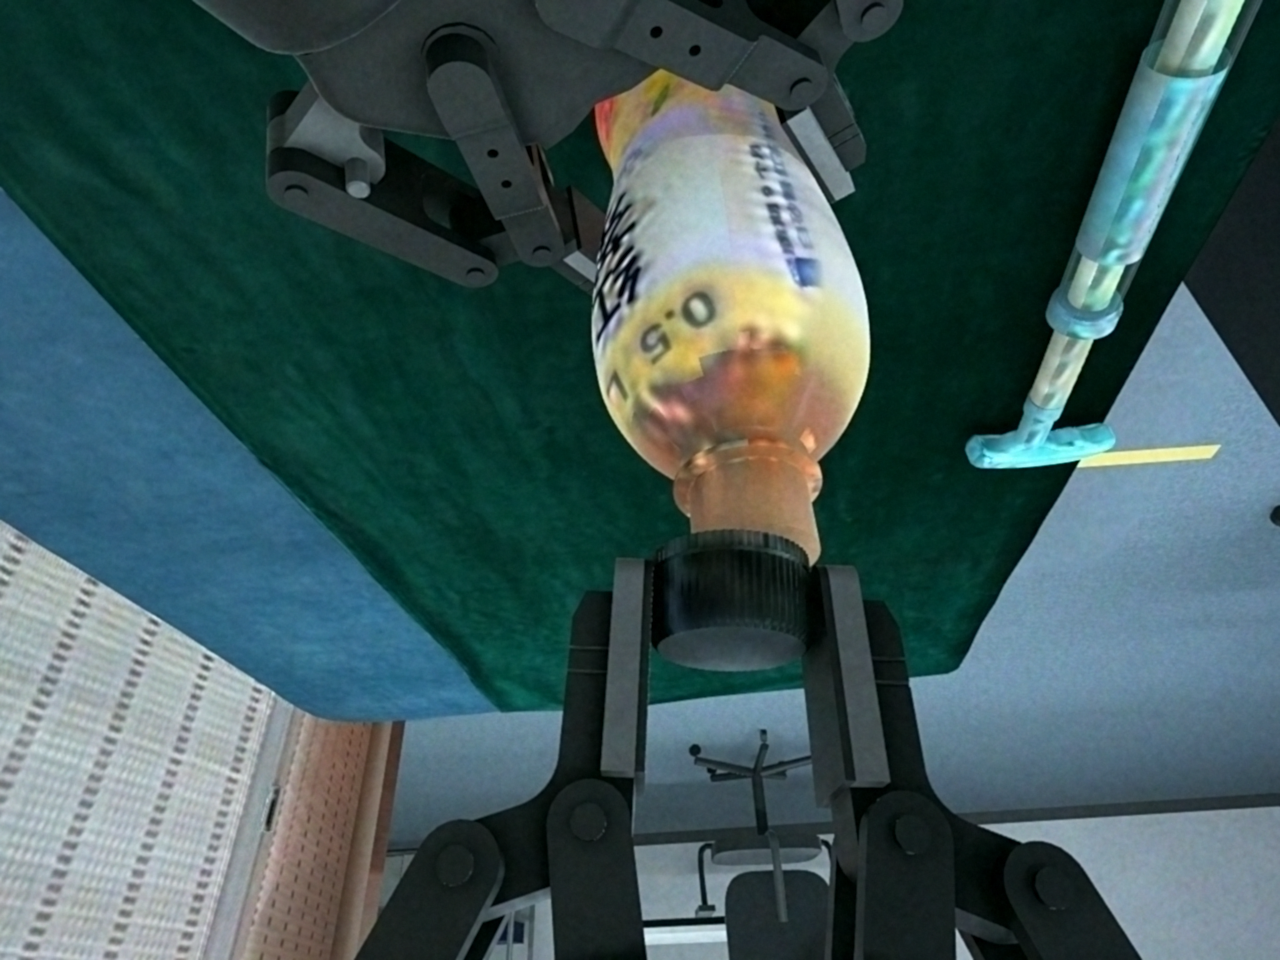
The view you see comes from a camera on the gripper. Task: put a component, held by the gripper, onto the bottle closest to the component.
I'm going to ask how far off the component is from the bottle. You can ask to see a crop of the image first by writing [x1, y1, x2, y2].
[530, 440, 830, 740]
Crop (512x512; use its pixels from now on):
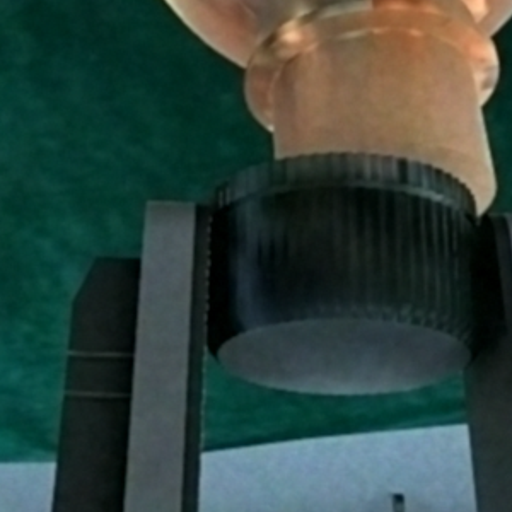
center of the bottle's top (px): x=386, y=199
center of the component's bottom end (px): x=339, y=210
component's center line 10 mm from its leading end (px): x=341, y=295
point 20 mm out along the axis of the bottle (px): x=409, y=366
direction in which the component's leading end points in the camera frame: [0.04, -0.87, 0.50]
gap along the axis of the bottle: 2.6 mm
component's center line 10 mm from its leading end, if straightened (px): x=348, y=292
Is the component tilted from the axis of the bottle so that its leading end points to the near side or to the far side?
near side
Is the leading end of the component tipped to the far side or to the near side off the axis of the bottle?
near side
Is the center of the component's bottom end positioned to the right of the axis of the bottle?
no
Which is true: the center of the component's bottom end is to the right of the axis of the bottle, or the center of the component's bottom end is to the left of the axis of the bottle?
left
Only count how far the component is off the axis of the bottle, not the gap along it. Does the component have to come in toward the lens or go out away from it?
out
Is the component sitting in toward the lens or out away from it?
in
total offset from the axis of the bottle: 6.5 mm
